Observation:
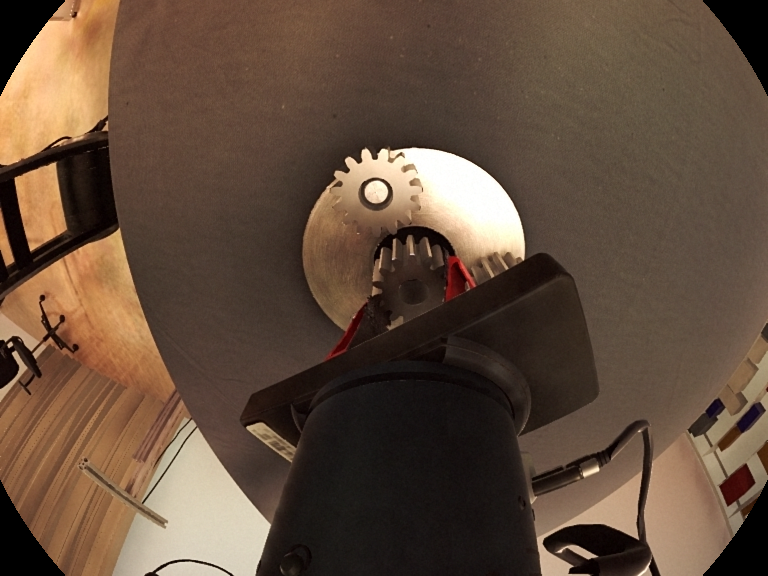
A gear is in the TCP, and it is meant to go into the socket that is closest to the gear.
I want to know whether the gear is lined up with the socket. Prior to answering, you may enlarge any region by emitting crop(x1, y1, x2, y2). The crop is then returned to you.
crop(310, 180, 470, 340)
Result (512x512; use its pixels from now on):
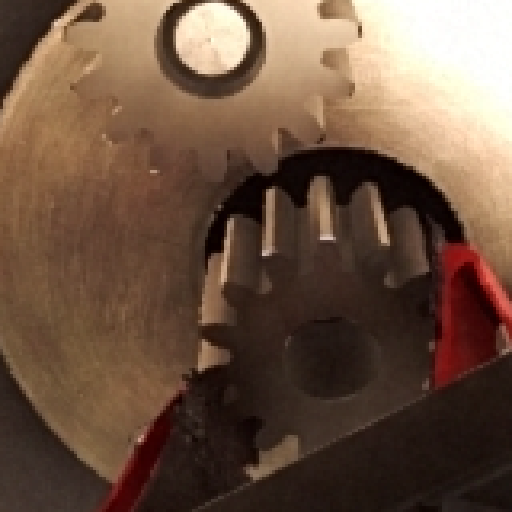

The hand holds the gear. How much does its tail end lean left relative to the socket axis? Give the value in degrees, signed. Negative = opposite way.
-0.7

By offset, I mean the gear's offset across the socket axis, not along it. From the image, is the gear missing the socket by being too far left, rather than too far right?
Yes

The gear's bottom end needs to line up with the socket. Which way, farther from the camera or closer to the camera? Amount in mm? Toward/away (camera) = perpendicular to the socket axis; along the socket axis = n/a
farther, 1.8 mm

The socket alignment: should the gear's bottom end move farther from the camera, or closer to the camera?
farther

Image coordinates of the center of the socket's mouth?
[335, 277]

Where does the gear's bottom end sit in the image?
[325, 285]

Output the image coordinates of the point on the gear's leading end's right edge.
[442, 277]

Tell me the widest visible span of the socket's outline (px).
269 px

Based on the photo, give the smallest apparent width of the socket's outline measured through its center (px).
240 px

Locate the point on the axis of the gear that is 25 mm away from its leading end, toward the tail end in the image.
[330, 359]

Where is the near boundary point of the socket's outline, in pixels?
[326, 148]

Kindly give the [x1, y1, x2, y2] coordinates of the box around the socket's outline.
[201, 149, 469, 391]

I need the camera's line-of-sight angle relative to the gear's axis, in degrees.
27.7°

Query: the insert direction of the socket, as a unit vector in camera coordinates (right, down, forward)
[0.06, -0.51, 0.86]

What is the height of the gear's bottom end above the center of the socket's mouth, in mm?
6.6 mm

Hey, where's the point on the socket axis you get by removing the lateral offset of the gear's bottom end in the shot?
[337, 293]

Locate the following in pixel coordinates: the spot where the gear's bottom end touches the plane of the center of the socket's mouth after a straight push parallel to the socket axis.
[324, 269]
